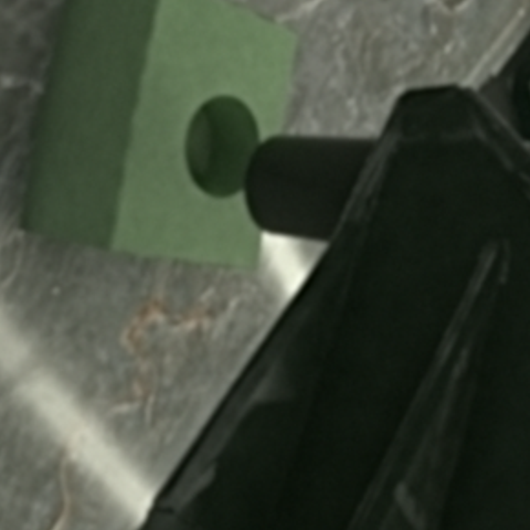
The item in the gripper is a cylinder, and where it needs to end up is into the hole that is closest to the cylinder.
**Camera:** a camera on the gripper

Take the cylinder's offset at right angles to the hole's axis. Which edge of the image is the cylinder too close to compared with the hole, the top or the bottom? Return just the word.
bottom
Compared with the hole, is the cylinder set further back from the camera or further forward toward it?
Further forward
